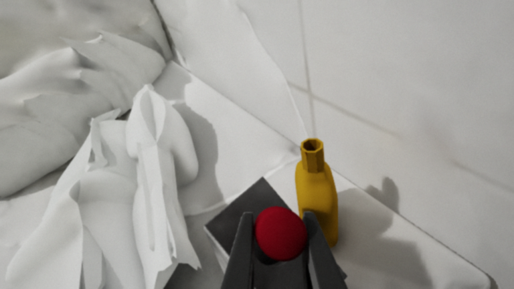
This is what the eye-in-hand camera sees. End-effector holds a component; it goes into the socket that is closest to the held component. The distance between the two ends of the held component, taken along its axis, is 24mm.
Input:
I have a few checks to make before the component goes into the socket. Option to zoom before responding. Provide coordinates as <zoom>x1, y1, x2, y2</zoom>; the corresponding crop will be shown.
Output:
<zoom>220, 169, 340, 289</zoom>
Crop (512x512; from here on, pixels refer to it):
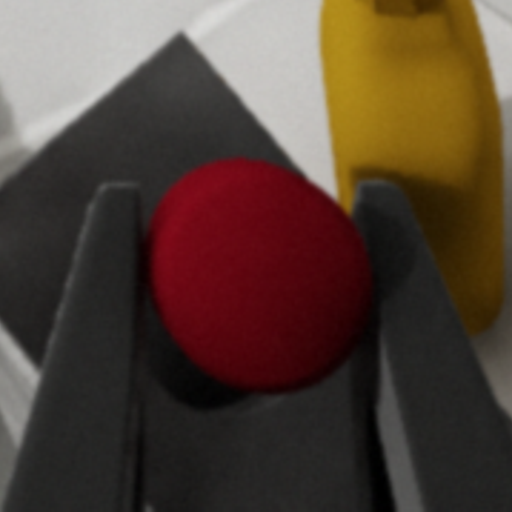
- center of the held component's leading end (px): (245, 265)
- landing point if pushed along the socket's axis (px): (187, 275)
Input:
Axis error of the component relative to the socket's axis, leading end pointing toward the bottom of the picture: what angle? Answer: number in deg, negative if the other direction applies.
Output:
-5.5
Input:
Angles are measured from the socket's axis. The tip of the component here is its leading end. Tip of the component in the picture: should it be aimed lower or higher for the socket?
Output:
lower
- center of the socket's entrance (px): (222, 318)
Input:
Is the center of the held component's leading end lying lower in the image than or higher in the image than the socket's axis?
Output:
higher
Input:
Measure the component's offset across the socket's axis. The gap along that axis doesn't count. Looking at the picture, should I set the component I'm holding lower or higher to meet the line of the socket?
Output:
lower
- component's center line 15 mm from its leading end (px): (271, 276)
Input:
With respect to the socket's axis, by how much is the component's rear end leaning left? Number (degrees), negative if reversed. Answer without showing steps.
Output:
+4.8
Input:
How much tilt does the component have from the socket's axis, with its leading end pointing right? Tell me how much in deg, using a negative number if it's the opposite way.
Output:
+4.8
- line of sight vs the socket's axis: 11.3 deg
